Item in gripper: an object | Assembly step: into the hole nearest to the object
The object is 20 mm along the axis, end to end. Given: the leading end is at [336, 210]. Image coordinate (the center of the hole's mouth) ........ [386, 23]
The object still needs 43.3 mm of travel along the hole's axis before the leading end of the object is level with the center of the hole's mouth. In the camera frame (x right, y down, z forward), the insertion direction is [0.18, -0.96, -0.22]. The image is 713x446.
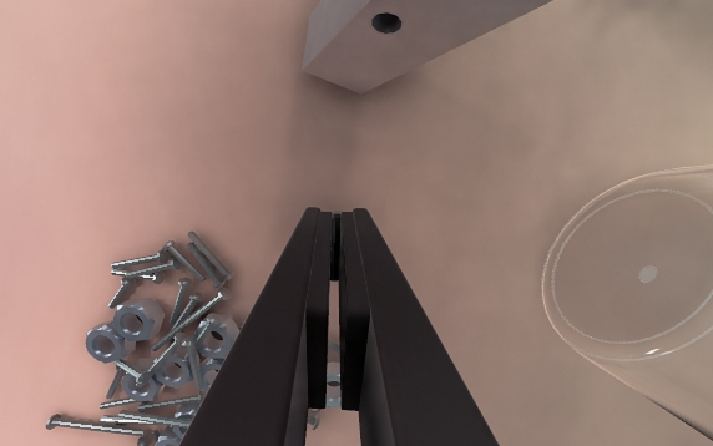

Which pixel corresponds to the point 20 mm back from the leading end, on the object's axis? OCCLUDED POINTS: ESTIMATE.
[334, 280]
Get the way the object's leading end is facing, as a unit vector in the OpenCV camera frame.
[0.03, -1.00, -0.04]
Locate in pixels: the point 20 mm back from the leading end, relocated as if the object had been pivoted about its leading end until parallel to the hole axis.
[323, 276]
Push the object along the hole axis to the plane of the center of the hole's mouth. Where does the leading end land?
[370, 35]
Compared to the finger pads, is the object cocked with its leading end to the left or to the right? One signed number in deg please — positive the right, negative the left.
0
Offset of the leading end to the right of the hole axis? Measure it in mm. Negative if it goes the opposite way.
-3.1
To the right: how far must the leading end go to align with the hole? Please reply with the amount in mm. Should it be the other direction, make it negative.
3.1
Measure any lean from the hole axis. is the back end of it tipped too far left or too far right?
right
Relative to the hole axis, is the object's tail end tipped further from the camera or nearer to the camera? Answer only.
nearer
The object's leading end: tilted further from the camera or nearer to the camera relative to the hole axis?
further
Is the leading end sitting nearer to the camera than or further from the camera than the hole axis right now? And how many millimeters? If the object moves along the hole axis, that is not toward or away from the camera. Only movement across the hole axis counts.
further, 5.2 mm
